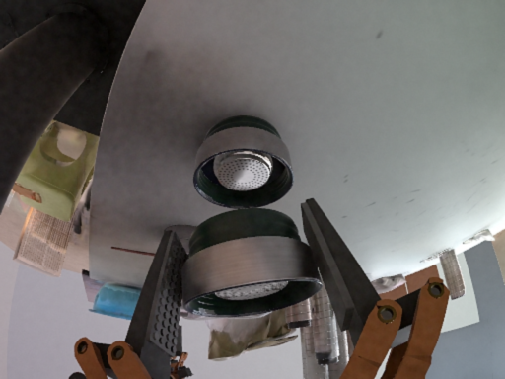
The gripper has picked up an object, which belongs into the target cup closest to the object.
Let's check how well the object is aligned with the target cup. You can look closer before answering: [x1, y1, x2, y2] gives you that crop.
[150, 100, 400, 350]
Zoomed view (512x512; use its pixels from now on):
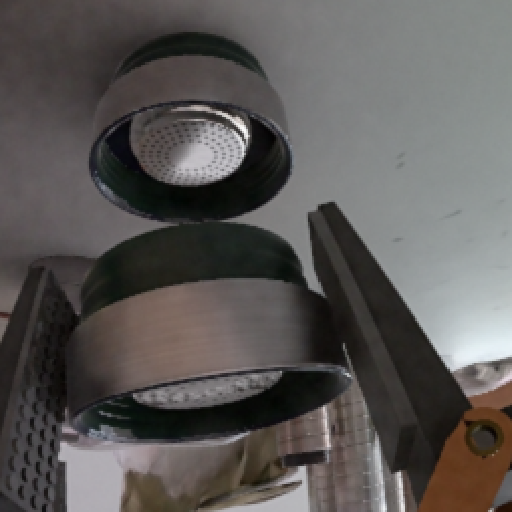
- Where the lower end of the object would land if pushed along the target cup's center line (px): x=188, y=162
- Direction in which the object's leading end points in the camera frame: [-0.16, -0.75, 0.64]
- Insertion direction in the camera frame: [-0.04, -0.82, 0.57]
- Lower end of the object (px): x=191, y=285
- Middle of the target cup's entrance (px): x=191, y=173
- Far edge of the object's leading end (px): x=193, y=327
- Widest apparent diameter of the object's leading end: 217 px
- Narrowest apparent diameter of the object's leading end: 105 px
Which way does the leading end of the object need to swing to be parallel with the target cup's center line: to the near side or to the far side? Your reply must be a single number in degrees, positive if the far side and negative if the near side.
-6
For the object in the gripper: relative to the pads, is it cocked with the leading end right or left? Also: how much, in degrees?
0 degrees
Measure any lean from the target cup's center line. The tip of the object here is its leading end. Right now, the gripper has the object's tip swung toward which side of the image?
Left
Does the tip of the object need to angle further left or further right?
Further right
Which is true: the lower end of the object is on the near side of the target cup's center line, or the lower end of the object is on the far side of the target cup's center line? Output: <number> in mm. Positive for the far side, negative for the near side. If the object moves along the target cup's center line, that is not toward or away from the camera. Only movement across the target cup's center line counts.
-5.9
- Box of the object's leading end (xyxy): [81, 219, 296, 329]
